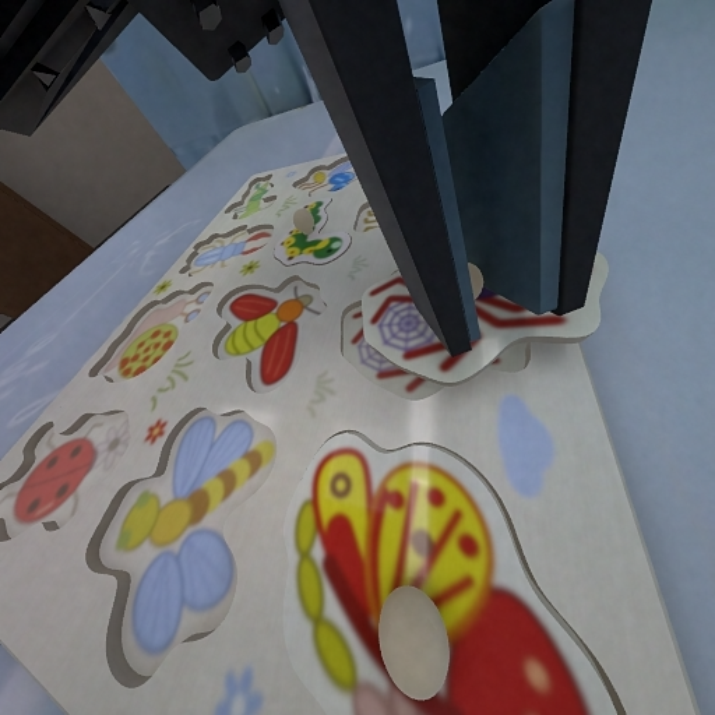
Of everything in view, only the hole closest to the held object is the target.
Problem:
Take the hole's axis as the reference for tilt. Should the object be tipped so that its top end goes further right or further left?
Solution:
right
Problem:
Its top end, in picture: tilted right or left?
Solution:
left
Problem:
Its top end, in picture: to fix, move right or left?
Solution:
right
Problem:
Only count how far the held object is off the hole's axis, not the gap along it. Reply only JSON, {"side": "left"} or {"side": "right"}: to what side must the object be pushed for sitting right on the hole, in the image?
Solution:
{"side": "left"}
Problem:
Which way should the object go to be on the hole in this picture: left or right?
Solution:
left
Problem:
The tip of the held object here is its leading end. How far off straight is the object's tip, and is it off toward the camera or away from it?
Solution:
5°, away from the camera
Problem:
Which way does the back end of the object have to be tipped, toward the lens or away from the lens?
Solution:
Away from the lens
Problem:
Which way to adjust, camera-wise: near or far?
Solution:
Near.
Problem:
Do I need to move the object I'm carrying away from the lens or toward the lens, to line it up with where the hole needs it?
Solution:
I need to move it toward the lens.
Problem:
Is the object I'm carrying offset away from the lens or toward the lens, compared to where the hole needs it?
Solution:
It's offset away from the lens.
